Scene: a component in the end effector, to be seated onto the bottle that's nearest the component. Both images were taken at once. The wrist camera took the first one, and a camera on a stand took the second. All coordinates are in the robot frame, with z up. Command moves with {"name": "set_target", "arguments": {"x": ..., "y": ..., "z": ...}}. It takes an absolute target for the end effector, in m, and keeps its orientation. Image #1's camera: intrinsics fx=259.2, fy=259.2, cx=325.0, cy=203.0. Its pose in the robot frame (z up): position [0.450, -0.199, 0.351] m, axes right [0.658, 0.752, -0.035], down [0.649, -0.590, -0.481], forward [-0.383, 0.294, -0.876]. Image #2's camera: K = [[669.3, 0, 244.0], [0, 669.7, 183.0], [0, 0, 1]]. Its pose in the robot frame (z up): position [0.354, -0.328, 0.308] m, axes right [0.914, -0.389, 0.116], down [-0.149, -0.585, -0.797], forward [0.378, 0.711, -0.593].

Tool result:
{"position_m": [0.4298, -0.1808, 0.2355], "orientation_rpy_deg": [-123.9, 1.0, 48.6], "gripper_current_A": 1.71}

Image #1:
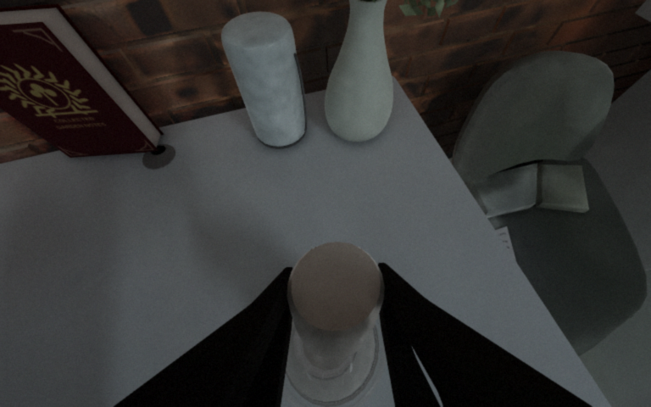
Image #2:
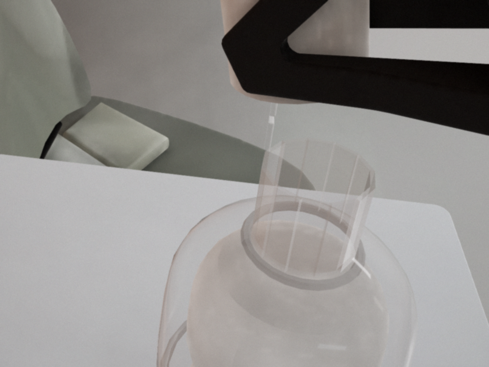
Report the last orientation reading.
[-123.9, 1.0, 48.6]
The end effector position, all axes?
[0.4298, -0.1808, 0.2355]
